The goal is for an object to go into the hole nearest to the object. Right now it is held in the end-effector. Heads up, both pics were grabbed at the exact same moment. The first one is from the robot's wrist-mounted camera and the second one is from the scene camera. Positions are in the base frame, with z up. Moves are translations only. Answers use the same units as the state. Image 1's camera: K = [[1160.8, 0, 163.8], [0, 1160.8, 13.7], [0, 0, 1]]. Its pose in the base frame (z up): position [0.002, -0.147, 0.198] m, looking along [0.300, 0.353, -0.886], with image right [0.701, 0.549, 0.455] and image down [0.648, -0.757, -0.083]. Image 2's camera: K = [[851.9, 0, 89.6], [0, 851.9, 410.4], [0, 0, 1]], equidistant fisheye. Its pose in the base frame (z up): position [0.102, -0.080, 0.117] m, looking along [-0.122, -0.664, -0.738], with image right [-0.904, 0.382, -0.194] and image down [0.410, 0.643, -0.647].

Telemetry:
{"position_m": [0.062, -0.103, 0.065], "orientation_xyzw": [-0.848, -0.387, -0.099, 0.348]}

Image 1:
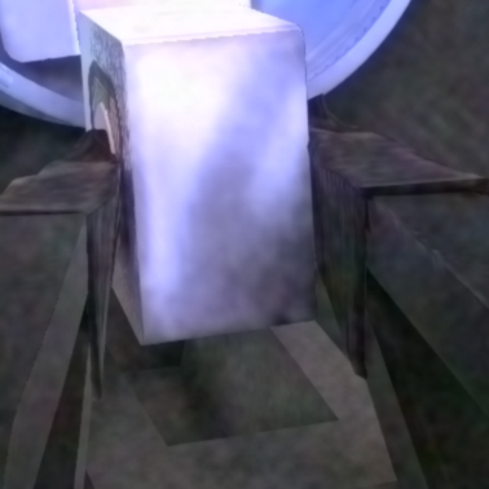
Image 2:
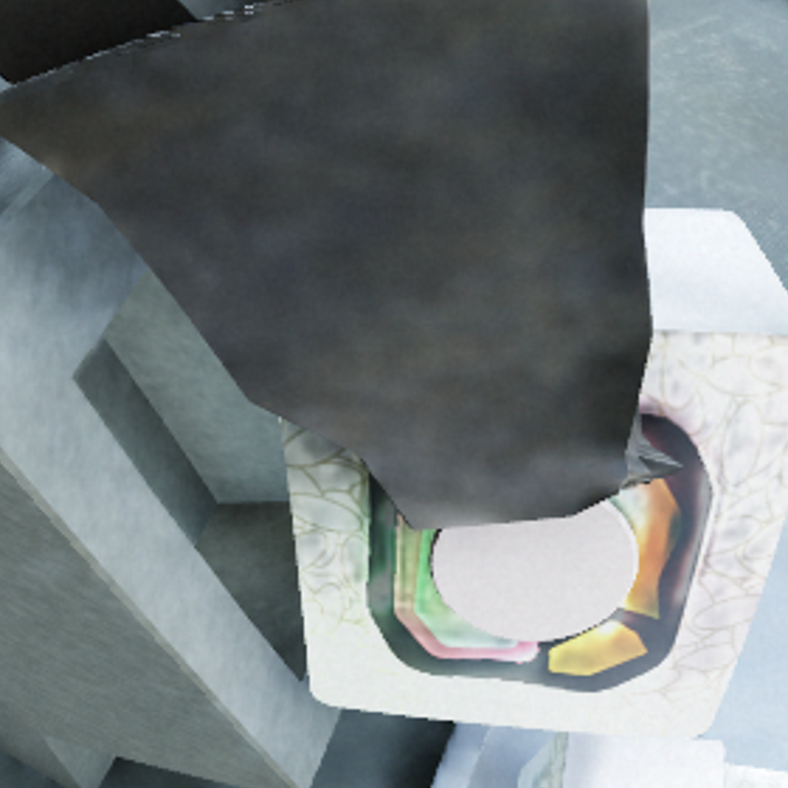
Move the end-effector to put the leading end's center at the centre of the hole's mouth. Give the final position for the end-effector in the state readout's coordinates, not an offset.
[0.066, -0.108, 0.064]

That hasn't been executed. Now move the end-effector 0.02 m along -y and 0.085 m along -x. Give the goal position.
[-0.023, -0.123, 0.065]
